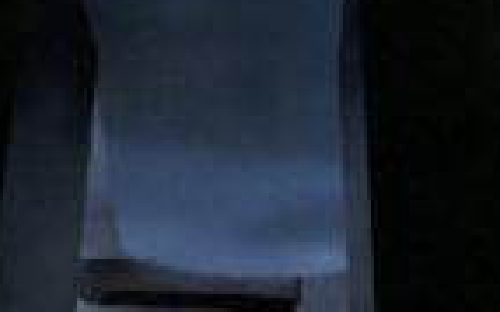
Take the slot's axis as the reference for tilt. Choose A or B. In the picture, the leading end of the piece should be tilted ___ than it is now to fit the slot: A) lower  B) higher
B
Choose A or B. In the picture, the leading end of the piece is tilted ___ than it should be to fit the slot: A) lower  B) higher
A
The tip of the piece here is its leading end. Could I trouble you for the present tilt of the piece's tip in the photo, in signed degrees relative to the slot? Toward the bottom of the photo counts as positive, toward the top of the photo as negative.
+4.9°
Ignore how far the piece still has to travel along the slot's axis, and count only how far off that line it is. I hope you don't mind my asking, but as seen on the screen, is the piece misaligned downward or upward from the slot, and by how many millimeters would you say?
Upward, 1 mm
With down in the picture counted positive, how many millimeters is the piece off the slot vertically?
-1 mm
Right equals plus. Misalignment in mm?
5 mm
